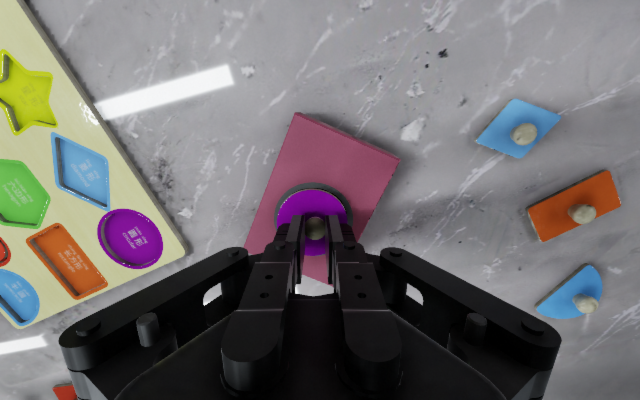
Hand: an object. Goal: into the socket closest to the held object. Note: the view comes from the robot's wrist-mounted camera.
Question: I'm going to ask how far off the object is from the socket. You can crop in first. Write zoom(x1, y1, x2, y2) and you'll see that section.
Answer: zoom(250, 170, 380, 300)
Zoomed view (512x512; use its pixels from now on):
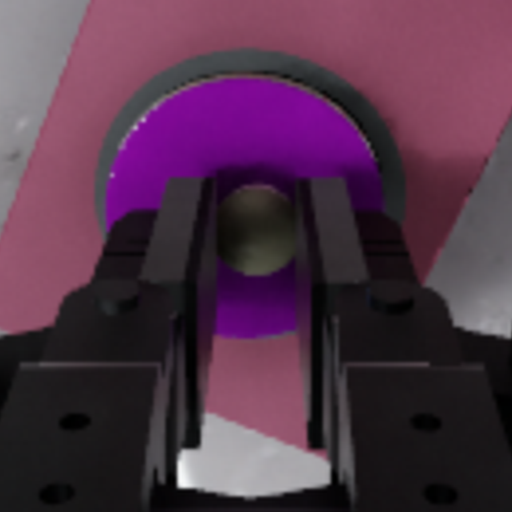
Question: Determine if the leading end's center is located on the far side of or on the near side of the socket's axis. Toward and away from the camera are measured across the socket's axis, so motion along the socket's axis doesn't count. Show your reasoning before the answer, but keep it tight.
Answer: Leading end at (245, 204), socket at (249, 199)
Gap along the axis ≈ 5.1 mm
Pushed straight in, it lands at (247, 192)
Its miss has a component of 6.8 px to the near side
Scale that way ≈ 5.86 px/mm
Offset = 6.8 / 5.86 = 1.2 mm
Answer: Near side
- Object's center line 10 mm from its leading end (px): (243, 229)
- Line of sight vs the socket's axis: 22°
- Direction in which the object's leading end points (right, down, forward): [-0.01, -0.29, 0.96]
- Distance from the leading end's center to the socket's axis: 1.3 mm
